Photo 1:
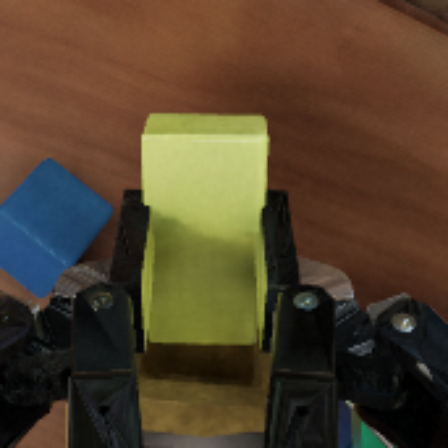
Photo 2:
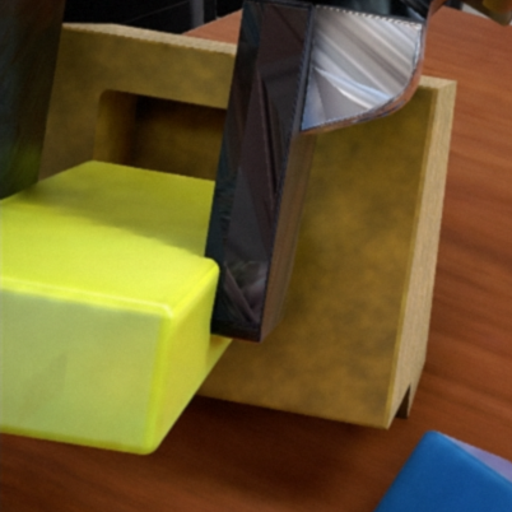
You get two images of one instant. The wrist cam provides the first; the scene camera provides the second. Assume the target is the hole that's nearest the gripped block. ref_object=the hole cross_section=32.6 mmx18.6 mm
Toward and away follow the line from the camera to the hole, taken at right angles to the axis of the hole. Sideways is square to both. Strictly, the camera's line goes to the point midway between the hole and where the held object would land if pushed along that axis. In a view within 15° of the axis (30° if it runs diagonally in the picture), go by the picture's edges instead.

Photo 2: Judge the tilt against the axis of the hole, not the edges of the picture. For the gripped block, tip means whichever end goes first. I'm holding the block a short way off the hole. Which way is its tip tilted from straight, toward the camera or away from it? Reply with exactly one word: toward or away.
away
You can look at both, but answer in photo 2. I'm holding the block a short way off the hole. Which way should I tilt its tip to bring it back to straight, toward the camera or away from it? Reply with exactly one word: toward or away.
toward
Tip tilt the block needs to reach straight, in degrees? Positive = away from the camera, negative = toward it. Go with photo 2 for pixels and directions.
-5°
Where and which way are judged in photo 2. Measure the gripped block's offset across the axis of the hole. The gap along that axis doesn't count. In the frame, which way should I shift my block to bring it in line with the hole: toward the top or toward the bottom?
top
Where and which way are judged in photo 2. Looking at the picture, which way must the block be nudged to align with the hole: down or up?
Up
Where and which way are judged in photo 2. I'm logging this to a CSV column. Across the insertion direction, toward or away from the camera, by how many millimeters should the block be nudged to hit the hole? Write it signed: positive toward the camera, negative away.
4.3
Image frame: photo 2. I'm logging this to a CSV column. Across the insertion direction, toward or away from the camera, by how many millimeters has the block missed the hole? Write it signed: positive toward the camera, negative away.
-4.3
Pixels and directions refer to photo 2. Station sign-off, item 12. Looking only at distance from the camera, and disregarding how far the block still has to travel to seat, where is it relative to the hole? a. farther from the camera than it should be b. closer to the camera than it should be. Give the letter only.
a
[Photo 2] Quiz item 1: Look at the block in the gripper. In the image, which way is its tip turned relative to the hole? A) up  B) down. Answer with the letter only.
A
